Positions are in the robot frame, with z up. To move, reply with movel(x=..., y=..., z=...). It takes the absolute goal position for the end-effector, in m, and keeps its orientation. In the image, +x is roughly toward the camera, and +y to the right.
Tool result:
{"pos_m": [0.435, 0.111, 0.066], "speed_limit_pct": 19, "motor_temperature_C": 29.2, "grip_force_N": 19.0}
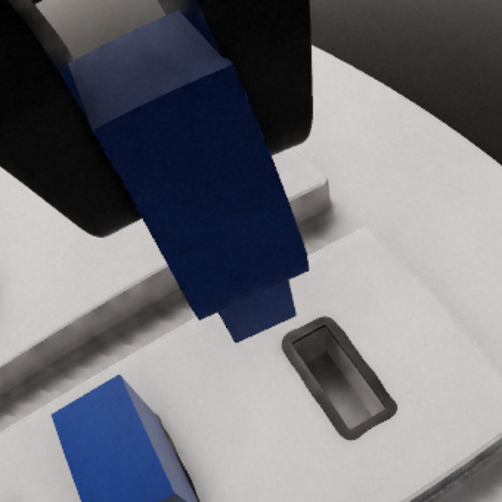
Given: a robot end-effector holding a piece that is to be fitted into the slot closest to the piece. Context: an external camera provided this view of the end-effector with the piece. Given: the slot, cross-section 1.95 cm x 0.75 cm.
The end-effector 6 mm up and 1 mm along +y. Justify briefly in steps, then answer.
Now at [0.435, 0.111, 0.066]
Move by [0.000, 0.001, 0.006]
x: 0.435 + 0.000 = 0.435
y: 0.111 + 0.001 = 0.112
z: 0.066 + 0.006 = 0.072
So: movel(x=0.435, y=0.112, z=0.072)
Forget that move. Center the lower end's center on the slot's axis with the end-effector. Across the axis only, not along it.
movel(x=0.433, y=0.122, z=0.066)
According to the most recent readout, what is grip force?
19.0 N
